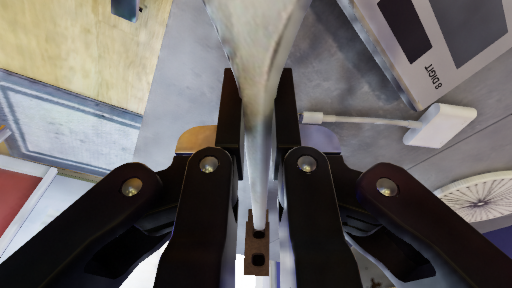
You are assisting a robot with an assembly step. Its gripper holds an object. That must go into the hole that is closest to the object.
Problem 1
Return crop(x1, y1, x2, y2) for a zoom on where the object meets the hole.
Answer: crop(210, 180, 310, 280)
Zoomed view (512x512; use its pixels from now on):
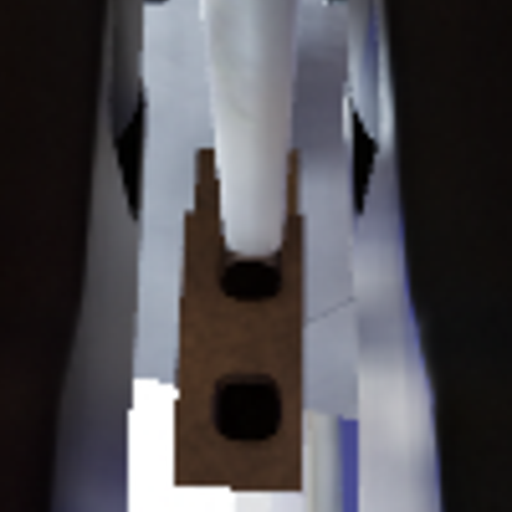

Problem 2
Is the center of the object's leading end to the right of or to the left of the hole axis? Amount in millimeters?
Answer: Right, 1 mm

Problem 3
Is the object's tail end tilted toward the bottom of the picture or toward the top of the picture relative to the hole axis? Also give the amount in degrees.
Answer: Up, 6°

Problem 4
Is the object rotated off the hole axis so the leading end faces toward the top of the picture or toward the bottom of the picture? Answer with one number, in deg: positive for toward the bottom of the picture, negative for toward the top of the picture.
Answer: 6

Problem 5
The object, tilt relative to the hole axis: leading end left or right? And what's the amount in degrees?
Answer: 0°

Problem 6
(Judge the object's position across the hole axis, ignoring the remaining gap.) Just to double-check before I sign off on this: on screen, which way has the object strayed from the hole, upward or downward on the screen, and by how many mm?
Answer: Upward, 5 mm

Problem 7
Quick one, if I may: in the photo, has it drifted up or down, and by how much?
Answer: Up, 5 mm
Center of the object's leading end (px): (254, 231)
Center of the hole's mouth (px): (250, 268)
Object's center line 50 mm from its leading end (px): (252, 141)

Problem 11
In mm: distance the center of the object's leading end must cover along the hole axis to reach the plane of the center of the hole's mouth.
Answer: Unclear from nearly end-on: about 2 to 28 mm. A look from the side would settle it.
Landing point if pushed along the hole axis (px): (254, 240)
